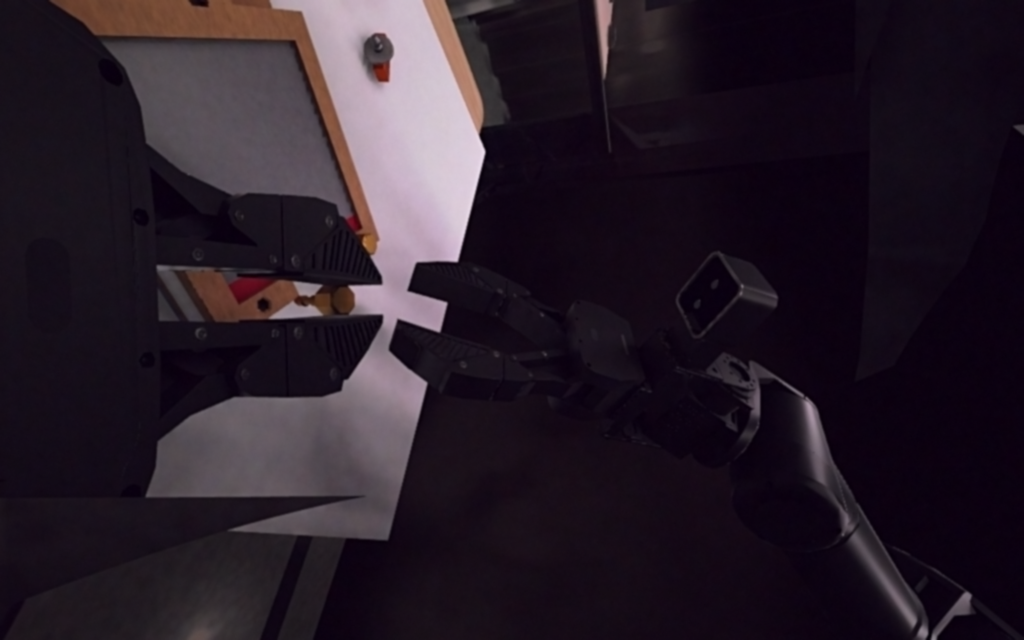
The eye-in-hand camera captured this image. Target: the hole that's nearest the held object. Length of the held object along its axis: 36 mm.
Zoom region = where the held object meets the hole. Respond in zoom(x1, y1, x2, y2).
zoom(230, 240, 350, 360)
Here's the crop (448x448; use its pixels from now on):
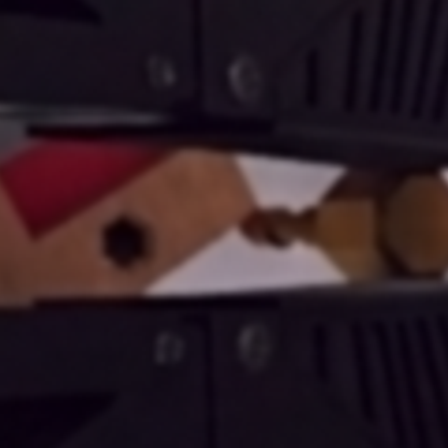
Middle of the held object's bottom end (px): (245, 228)
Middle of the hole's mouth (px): (129, 243)
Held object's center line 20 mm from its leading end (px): (341, 226)
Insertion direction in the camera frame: [-0.95, 0.00, 0.32]
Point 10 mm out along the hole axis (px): (181, 243)
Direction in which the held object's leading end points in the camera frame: [-0.89, 0.00, 0.45]
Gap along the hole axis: 22 mm
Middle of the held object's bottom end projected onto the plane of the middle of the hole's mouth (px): (126, 230)
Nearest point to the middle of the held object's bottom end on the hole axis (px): (247, 242)
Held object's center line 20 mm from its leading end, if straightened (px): (358, 226)
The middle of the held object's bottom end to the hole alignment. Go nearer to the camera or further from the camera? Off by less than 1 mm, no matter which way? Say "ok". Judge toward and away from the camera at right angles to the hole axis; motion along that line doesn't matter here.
ok
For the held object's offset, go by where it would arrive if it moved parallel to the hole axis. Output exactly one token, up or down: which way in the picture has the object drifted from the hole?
up
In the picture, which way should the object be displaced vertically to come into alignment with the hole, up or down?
Down
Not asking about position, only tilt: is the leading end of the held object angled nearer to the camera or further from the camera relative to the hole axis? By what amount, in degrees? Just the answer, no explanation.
8° further
